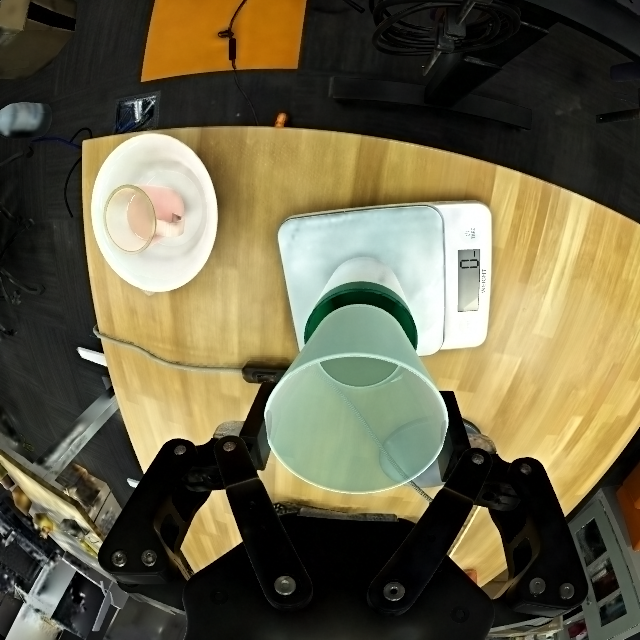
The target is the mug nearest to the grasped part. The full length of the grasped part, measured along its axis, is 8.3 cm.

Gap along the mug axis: 8 mm
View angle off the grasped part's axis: 26 deg
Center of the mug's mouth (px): (360, 343)
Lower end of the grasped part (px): (359, 347)
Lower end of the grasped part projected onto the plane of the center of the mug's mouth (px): (360, 341)

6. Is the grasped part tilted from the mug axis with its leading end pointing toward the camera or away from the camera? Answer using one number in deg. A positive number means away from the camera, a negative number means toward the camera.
4

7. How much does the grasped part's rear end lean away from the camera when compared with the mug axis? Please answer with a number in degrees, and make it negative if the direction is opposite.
-4
